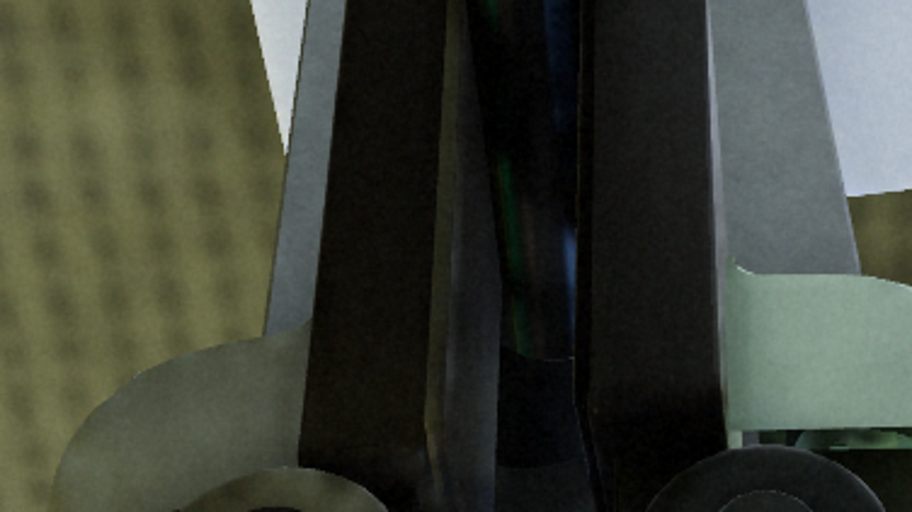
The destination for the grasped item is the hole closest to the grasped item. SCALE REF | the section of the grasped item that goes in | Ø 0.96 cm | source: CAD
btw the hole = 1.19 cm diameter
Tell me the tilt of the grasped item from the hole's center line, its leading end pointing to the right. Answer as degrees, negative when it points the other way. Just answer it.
7.5

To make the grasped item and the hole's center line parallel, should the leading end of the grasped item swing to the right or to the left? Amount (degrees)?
left, 7.5°
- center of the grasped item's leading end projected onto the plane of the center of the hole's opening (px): (558, 351)
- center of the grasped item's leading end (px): (560, 319)
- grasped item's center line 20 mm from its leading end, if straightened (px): (579, 57)
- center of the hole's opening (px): (520, 400)
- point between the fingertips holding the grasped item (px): (539, 66)
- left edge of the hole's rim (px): (423, 395)
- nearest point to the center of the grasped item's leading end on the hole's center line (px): (522, 367)

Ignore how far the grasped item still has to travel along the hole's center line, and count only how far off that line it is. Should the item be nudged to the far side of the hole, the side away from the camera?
No
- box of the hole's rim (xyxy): [423, 336, 615, 468]
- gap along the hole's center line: 3 mm
